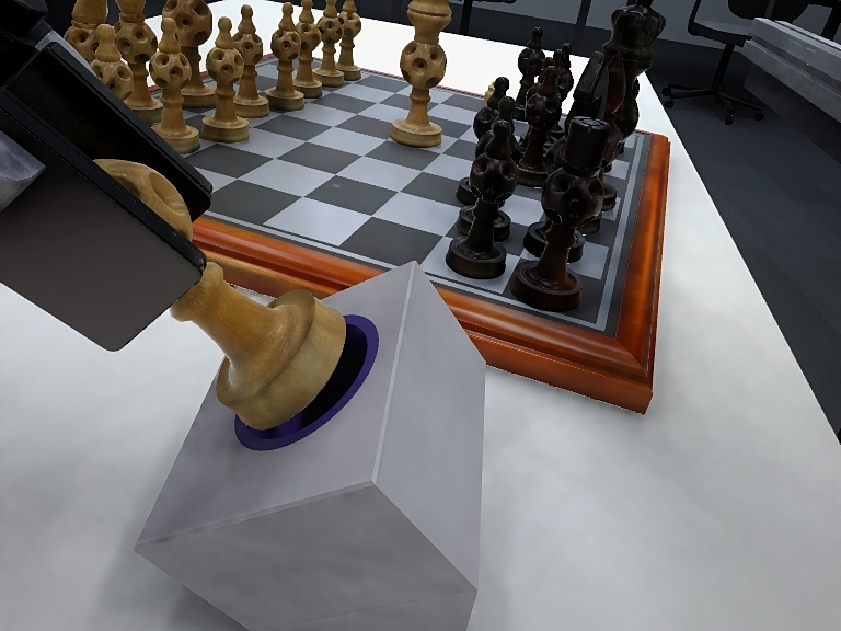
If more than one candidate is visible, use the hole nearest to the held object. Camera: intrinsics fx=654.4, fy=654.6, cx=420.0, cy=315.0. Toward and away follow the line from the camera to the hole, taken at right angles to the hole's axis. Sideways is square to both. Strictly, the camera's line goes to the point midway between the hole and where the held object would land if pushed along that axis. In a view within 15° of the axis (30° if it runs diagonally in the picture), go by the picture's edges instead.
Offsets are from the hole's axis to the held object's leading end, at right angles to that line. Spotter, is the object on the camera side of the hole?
Yes
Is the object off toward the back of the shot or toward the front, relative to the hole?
Toward the front
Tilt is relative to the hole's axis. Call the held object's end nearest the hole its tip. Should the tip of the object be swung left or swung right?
It should be swung left.
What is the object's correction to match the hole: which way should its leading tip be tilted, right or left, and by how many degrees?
Left, 9 degrees
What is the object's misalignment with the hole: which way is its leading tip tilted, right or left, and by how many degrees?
Right, 9 degrees
